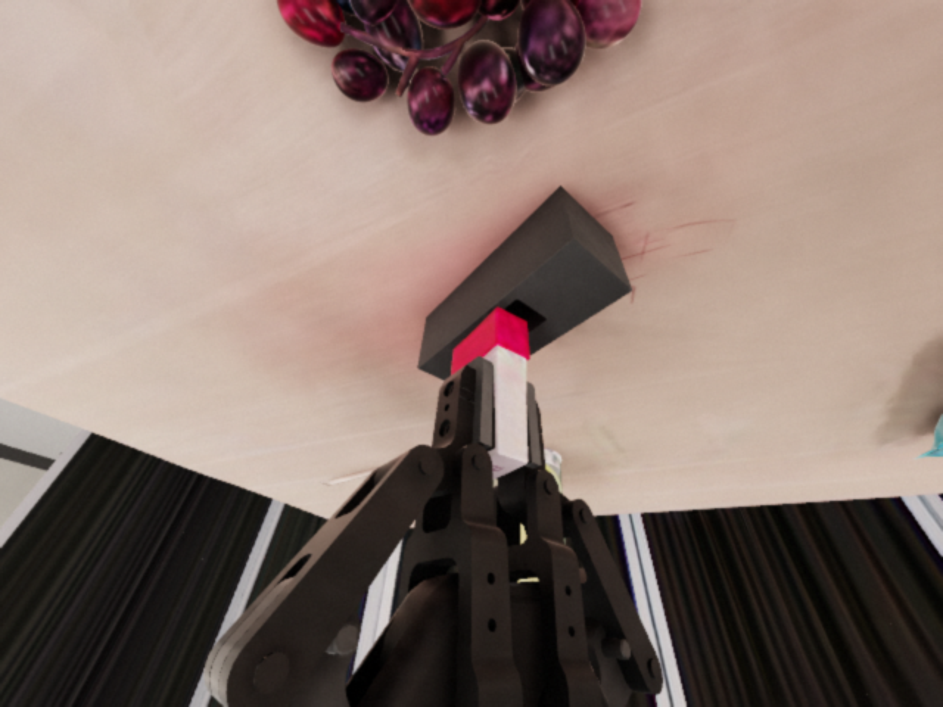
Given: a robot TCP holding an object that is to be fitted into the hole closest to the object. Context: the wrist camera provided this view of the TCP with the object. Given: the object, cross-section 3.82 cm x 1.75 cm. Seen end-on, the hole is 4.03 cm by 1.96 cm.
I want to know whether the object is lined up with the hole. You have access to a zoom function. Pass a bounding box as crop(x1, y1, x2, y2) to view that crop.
crop(400, 230, 600, 430)
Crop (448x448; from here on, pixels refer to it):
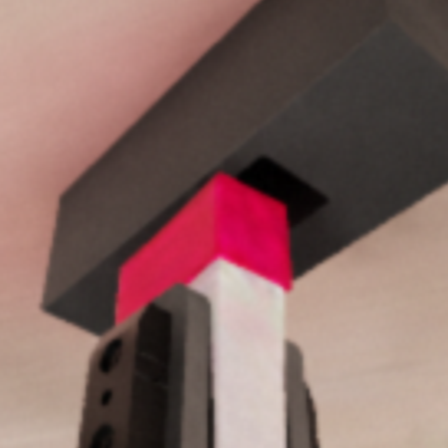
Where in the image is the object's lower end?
(199,239)
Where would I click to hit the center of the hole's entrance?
(230,228)
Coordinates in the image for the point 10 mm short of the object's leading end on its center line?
(198,276)
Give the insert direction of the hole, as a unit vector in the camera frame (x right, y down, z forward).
[0.04, -0.78, 0.63]
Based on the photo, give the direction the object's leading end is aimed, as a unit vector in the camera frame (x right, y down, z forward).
[0.05, -0.79, 0.61]
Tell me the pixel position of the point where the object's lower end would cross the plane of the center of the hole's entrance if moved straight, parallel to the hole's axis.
(199,228)
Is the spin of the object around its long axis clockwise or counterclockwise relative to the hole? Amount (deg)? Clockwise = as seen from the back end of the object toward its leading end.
Counterclockwise, 5.5°
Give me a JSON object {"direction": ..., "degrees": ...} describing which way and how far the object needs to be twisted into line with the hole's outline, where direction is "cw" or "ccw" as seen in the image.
{"direction": "cw", "degrees": 5.5}
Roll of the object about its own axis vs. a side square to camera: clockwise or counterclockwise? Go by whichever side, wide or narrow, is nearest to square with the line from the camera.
Clockwise
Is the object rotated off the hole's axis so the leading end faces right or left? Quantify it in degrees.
Right, 0.1°
